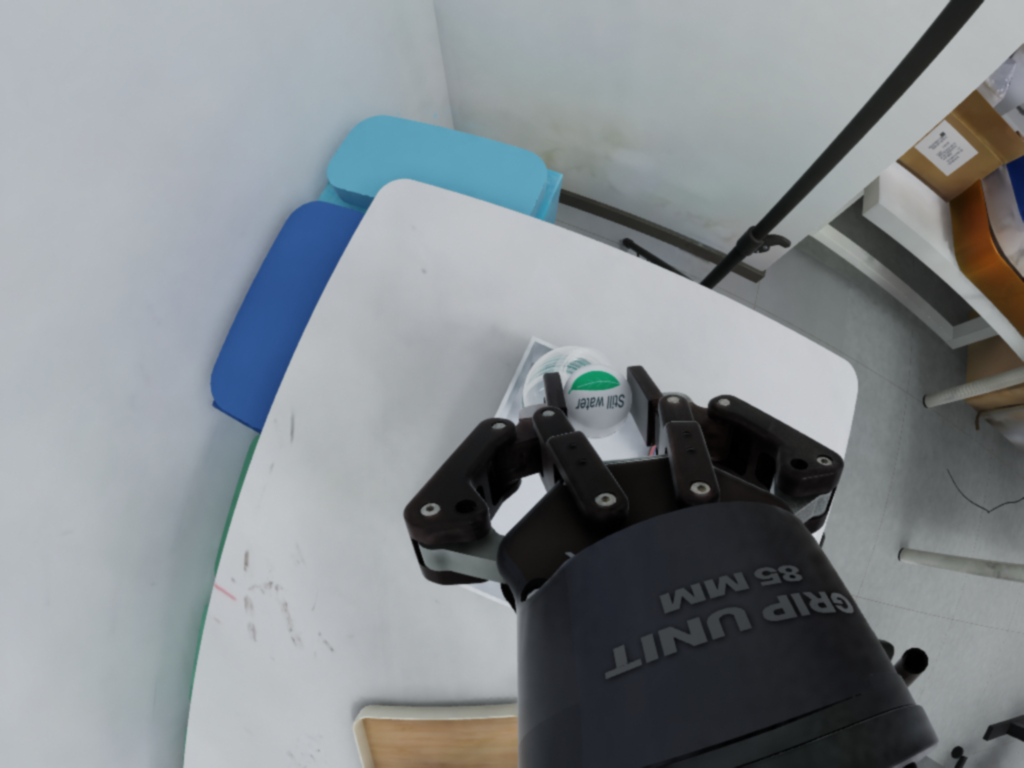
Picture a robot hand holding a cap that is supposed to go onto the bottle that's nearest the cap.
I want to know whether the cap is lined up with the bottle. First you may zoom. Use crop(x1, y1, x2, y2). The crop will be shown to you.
crop(470, 280, 700, 510)
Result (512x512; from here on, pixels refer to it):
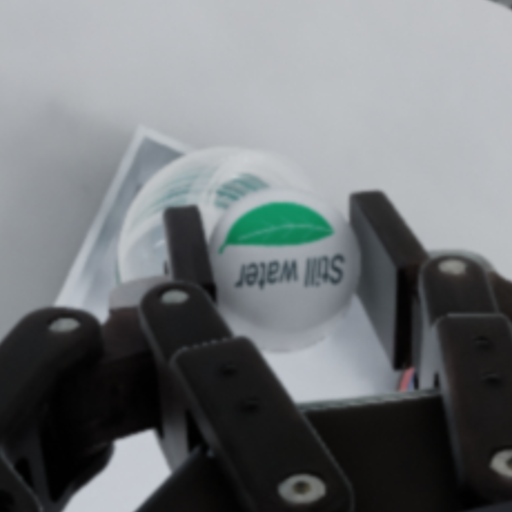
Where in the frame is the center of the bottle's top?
[261, 204]
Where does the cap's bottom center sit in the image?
[277, 281]
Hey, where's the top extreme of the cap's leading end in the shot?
[274, 211]
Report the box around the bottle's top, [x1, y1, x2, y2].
[206, 149, 316, 260]
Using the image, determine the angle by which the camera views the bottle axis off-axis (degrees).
15
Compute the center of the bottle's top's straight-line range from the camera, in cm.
22.5 cm
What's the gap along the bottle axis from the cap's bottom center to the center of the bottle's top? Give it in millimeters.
Hard to tell when looking along the axis: probably 0 to 20 mm. A side view would settle it.
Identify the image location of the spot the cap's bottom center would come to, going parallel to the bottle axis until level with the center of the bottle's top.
[271, 285]
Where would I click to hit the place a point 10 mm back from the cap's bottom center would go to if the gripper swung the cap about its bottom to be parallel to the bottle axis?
[286, 275]
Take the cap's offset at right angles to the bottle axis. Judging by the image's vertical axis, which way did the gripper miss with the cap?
Down
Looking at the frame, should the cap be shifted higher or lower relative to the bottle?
Higher
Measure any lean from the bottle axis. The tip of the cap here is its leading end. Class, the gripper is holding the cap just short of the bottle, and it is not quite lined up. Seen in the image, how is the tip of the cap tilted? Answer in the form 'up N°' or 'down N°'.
down 12°
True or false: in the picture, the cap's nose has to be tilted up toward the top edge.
True
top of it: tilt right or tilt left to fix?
right
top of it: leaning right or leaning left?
left
